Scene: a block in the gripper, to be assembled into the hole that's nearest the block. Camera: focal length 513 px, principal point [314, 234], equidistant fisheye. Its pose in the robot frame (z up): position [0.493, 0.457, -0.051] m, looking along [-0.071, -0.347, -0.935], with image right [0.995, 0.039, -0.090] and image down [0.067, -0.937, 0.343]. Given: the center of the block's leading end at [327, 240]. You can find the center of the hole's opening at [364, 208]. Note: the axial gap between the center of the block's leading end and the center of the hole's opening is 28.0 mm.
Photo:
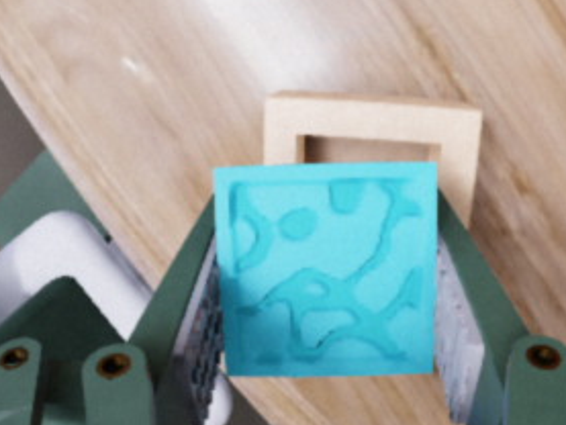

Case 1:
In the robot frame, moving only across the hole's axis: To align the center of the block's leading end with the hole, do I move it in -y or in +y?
+y

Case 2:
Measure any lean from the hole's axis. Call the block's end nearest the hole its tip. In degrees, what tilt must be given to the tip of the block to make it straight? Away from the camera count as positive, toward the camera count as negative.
-12°

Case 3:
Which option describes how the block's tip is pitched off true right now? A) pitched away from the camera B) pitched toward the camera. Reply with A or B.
A

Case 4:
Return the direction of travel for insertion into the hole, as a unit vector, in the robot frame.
[0.00, 0.00, -1.00]

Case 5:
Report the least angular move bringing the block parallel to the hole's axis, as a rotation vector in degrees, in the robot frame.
[12, -3, 0]

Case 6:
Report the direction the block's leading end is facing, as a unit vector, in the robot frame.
[-0.06, -0.21, -0.98]

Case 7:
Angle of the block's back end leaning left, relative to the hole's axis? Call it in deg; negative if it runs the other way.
-3

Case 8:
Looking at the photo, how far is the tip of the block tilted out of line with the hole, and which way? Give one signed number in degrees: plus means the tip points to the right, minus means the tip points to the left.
-3°

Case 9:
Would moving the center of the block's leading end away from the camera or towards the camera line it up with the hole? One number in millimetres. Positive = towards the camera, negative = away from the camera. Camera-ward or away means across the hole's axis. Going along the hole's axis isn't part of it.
+3.5

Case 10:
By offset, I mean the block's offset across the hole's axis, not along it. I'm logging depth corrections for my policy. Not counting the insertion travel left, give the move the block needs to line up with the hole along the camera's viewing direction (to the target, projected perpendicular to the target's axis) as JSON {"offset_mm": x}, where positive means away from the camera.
{"offset_mm": -3.5}

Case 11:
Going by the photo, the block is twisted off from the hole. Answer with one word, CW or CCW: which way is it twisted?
CCW

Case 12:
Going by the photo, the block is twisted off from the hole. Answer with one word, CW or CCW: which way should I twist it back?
CW
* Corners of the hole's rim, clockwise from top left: [295, 134], [441, 143], [426, 277], [292, 268]
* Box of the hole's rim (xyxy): [292, 134, 441, 277]
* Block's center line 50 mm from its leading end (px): [327, 275]
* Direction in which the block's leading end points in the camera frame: [0.02, -0.14, 0.99]
